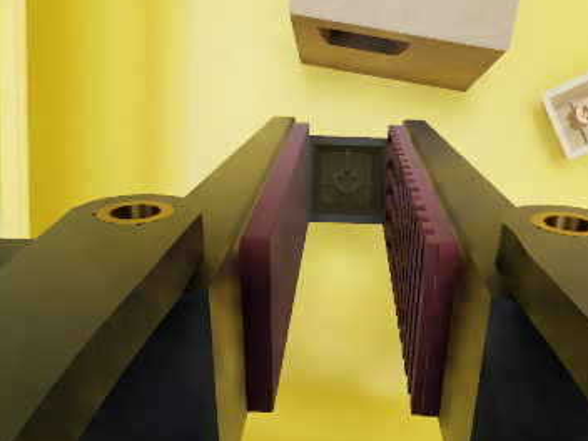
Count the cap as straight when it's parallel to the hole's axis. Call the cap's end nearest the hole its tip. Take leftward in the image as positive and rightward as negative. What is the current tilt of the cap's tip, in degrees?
8°

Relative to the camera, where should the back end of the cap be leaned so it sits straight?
Away from the camera

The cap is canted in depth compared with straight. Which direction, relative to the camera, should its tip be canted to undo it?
Toward the camera

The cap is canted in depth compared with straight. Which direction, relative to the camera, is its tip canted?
Away from the camera
